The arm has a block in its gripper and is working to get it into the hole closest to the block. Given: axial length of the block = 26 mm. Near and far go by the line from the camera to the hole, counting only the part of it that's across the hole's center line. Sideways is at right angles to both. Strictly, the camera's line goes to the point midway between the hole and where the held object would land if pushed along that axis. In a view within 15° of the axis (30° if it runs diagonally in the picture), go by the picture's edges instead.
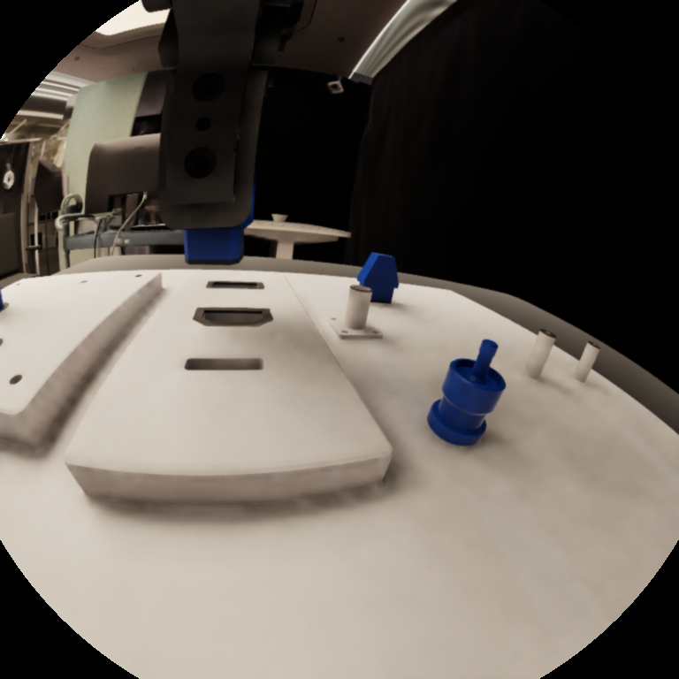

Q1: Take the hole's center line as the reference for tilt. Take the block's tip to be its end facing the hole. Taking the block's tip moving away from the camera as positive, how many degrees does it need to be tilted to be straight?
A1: -8°
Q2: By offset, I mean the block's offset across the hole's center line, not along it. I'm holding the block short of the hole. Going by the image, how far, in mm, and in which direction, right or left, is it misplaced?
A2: 6.0 mm, left
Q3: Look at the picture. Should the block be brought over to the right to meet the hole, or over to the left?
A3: right
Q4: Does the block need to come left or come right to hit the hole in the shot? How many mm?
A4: Right, 6.0 mm
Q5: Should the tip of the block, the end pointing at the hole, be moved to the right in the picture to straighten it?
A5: No
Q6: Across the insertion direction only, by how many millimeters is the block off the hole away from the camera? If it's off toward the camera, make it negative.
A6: +3.3 mm
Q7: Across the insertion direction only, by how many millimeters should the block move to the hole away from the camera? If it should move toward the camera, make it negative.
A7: -3.3 mm
